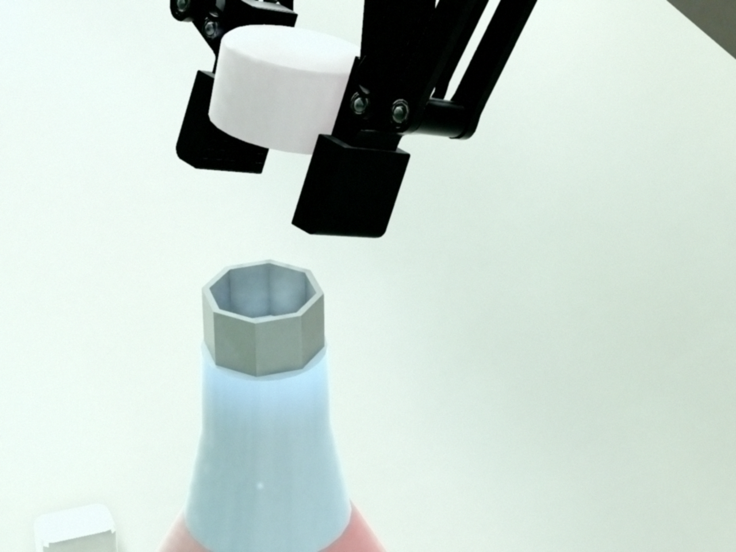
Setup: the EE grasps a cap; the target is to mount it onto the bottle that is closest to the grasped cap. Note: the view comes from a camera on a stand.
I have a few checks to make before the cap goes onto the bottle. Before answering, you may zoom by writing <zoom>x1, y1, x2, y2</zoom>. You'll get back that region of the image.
<zoom>70, 20, 490, 440</zoom>
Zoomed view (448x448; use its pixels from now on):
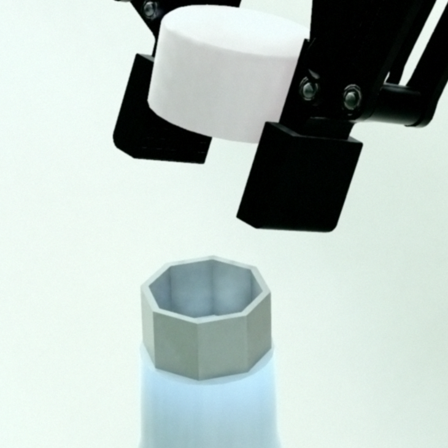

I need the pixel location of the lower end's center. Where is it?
[229, 114]

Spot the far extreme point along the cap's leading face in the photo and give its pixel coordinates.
[226, 88]

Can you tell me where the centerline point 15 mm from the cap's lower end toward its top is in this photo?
[244, 35]

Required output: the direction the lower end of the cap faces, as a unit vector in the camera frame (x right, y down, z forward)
[-0.18, 0.91, 0.36]

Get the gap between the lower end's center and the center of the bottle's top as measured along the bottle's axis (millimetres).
37 mm

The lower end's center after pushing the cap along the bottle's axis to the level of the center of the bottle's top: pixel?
[233, 290]

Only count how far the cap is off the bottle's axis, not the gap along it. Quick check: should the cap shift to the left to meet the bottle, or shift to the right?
It should shift to the left.

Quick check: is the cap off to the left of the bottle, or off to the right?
It's off to the right.

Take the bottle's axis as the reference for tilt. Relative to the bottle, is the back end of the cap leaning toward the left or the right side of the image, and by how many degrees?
Toward the right side, 11 degrees

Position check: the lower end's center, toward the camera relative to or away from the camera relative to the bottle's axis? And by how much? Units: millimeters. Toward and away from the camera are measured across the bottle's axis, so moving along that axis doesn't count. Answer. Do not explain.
toward, 1 mm

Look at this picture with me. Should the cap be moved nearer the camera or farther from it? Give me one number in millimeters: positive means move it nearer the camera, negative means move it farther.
-1 mm

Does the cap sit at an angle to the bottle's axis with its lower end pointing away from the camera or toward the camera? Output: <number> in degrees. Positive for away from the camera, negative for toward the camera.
-9

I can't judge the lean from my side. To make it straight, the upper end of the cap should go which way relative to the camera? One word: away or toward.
toward
